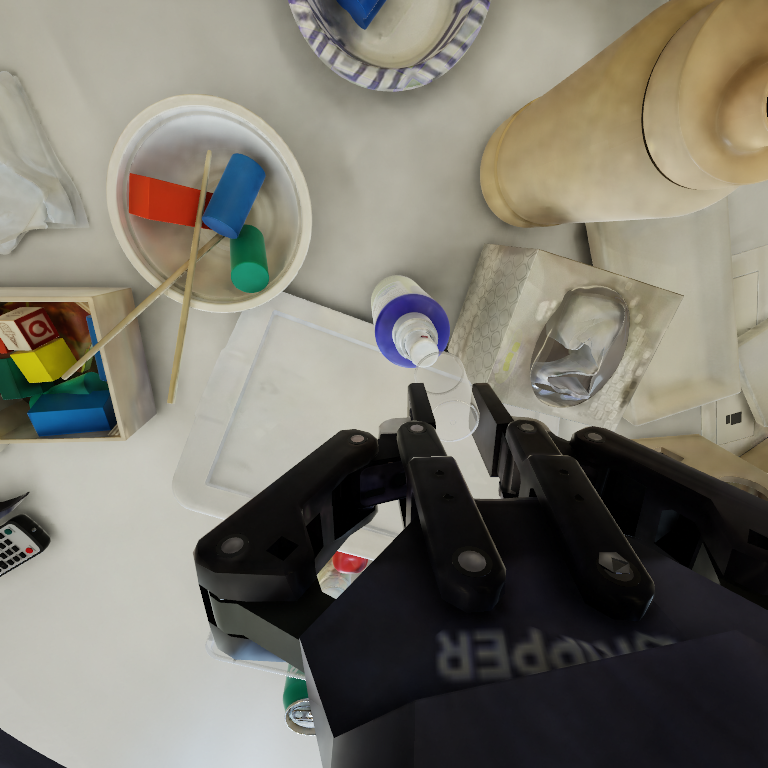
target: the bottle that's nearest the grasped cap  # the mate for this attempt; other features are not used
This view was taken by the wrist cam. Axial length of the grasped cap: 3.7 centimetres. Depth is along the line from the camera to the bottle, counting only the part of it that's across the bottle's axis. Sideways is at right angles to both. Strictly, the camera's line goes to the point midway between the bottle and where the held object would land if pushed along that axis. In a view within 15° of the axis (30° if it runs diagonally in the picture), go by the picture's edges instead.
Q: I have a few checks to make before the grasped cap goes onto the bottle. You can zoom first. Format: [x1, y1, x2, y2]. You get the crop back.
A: [360, 270, 510, 420]
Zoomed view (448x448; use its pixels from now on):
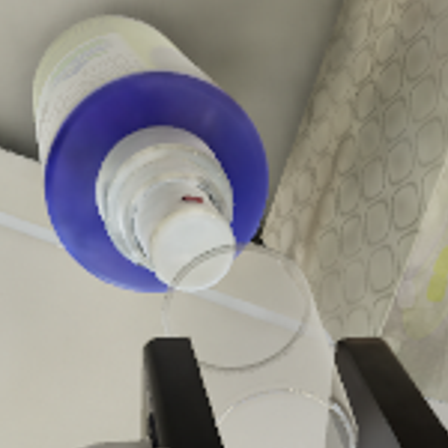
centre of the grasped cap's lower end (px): (236, 309)
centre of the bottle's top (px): (192, 250)
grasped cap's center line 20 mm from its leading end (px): (257, 381)
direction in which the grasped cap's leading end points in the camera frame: [-0.03, -0.53, 0.85]
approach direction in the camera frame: [-0.05, -0.34, 0.94]
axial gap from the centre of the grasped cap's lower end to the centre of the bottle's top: 37.2 mm
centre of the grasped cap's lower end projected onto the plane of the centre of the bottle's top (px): (200, 245)
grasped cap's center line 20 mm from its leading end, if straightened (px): (262, 354)

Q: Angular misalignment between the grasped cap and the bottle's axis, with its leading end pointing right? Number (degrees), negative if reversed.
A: 7

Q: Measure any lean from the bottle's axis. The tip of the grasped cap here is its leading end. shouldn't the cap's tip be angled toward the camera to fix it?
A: no
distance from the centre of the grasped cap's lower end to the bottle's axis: 1.7 mm
